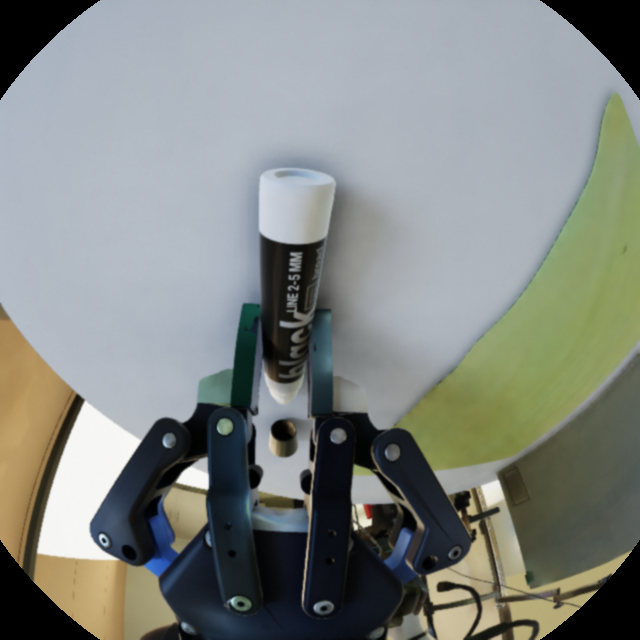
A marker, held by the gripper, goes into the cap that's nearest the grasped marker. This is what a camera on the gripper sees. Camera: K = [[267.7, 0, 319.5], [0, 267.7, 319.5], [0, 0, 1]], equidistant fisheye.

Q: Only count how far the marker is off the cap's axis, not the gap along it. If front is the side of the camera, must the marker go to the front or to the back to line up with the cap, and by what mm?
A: To the front, 2.2 mm.
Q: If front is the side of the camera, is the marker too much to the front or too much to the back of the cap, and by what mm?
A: Too much to the back, 2.2 mm.
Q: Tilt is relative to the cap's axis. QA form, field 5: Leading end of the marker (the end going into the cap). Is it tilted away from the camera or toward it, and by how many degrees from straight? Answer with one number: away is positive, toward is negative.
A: 5°
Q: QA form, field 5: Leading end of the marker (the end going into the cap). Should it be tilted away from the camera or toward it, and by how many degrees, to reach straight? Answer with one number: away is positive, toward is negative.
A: -5°
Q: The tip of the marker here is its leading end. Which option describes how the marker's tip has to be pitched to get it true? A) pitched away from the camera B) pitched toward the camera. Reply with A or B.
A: B
